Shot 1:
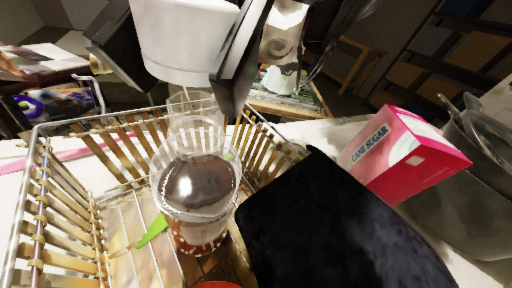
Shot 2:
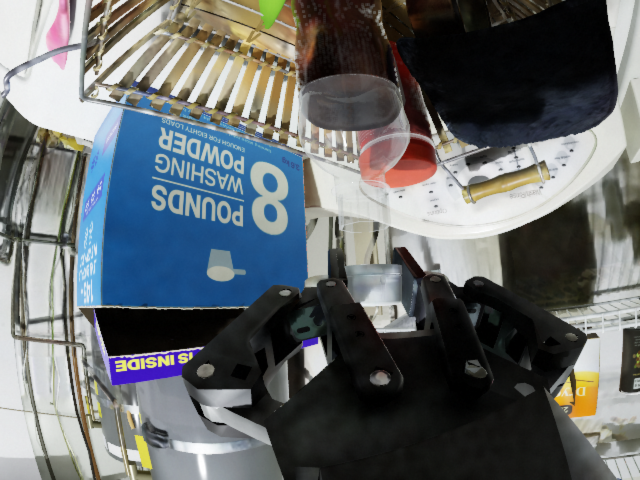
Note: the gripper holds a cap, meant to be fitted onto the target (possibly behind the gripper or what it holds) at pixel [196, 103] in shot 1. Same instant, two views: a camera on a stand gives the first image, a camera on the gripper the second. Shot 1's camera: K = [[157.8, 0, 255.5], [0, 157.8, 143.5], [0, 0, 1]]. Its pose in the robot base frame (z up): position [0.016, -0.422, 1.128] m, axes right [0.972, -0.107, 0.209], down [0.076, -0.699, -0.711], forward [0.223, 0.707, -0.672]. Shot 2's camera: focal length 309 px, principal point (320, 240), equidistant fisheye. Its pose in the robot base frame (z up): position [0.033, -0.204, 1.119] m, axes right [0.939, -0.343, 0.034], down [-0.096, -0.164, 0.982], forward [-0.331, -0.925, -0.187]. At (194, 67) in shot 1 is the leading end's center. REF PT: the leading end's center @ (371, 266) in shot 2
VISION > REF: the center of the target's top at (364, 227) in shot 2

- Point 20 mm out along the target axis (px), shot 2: (366, 267)
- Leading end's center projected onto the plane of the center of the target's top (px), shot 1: (196, 111)
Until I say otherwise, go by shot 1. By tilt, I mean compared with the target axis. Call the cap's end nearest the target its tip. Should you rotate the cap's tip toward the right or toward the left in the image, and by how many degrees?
Toward the left, 2°
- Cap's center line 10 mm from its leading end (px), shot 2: (371, 286)
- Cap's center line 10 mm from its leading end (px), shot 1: (191, 34)
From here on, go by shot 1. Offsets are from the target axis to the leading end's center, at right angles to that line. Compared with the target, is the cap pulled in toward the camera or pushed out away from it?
Pulled in
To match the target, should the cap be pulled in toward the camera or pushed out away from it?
Pushed out
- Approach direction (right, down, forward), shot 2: [-0.03, -0.98, 0.19]
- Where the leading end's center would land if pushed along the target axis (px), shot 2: (369, 229)
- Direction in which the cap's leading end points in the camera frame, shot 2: [-0.01, -0.99, 0.17]
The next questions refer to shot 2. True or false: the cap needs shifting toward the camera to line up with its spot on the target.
True
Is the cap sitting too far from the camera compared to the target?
Yes
